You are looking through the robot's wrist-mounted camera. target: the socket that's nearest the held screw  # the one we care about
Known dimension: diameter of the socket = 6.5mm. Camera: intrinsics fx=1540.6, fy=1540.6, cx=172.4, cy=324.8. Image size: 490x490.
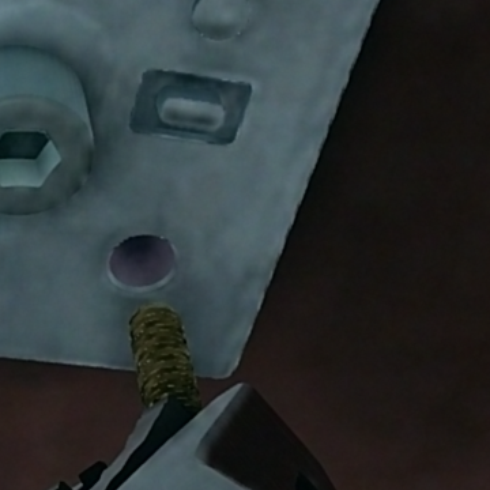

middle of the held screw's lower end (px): [153, 317]
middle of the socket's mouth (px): [142, 263]
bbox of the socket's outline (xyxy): [109, 236, 175, 289]
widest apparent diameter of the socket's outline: 66 px
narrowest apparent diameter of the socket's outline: 52 px
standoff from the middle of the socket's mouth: 13 mm
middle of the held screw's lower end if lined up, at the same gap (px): [162, 348]
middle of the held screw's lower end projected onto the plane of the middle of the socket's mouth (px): [134, 232]
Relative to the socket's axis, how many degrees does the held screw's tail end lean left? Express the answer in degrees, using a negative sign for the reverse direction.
0
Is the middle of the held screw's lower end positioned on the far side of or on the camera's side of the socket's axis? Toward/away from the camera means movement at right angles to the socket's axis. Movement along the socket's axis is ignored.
camera's side
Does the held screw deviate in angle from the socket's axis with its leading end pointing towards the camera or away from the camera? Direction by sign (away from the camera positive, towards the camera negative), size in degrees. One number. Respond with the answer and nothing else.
1
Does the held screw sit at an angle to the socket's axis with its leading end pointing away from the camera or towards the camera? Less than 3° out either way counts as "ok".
ok
